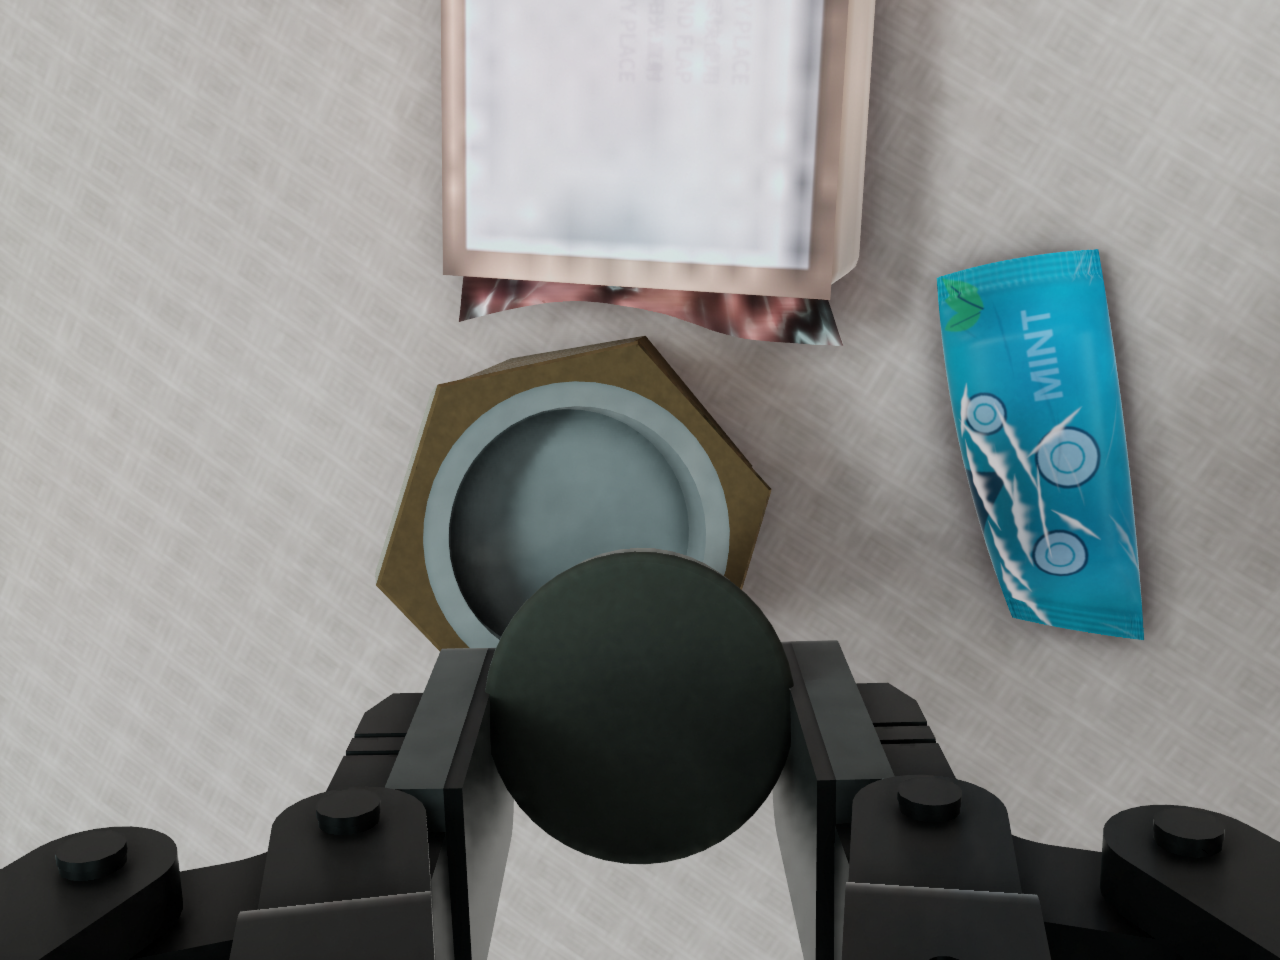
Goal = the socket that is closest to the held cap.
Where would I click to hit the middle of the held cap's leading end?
[641, 682]
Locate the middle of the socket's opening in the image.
[579, 536]
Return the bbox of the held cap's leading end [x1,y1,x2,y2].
[507, 548, 775, 817]
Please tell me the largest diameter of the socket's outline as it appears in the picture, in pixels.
260 px
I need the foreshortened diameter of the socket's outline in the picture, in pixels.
255 px
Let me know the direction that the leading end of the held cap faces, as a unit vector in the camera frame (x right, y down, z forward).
[0.01, 0.03, 1.00]
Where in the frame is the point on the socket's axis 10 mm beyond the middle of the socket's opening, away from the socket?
[590, 540]
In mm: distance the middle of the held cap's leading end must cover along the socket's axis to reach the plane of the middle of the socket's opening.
Can't tell exactly from nearly end-on: probably 29 to 50 mm. A look from the side would help.
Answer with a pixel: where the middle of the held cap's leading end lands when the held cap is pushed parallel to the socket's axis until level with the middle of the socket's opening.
[595, 645]
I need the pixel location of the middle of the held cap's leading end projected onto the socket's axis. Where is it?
[622, 551]
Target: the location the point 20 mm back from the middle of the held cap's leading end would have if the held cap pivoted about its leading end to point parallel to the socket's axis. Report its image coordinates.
[679, 712]
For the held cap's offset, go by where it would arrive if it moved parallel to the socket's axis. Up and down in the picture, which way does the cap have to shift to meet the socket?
Up
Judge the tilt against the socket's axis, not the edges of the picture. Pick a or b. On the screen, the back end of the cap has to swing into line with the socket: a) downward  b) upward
a
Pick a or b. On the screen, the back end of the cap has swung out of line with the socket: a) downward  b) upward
b
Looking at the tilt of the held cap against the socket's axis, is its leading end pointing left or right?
right
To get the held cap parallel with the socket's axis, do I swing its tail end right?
yes
